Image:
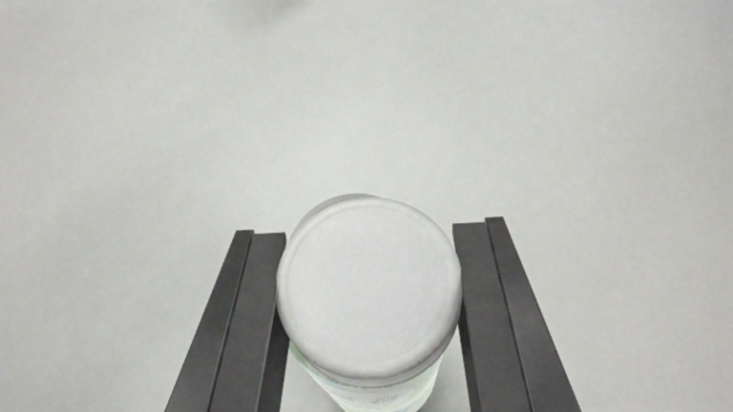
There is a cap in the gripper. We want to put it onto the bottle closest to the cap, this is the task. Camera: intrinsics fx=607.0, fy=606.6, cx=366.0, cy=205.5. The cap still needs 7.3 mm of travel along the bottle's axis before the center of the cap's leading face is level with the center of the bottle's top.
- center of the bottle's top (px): (354, 256)
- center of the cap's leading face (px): (371, 296)
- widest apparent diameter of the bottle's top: 140 px
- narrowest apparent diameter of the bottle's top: 132 px
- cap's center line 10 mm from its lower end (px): (368, 285)
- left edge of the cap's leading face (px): (285, 316)
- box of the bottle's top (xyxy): [285, 193, 424, 326]
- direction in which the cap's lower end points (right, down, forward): [0.07, 0.39, 0.92]
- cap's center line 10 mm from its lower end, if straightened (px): (369, 284)
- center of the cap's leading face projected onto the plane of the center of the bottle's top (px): (373, 304)
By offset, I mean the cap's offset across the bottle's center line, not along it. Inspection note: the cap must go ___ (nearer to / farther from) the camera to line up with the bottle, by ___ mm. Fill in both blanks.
Farther from, 12.9 mm
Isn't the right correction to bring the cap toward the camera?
No
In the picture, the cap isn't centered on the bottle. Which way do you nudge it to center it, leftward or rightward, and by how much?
Leftward, 1.9 mm
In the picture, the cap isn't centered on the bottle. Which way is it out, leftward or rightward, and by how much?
Rightward, 1.9 mm
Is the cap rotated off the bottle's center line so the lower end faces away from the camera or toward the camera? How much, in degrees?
away, 1°
